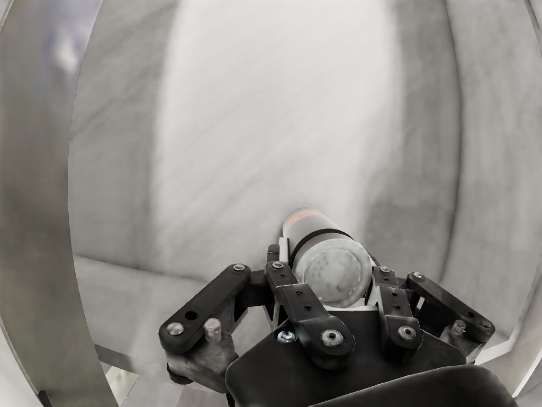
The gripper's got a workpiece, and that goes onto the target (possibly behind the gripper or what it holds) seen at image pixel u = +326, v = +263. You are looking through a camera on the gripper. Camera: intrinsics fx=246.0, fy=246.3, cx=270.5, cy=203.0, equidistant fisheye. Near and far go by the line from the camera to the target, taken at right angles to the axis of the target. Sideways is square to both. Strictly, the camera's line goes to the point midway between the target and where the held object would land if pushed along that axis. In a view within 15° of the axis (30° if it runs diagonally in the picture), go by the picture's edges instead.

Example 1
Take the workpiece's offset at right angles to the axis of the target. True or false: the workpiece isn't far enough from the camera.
False

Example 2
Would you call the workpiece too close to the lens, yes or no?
No

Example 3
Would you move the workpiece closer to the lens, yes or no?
Yes
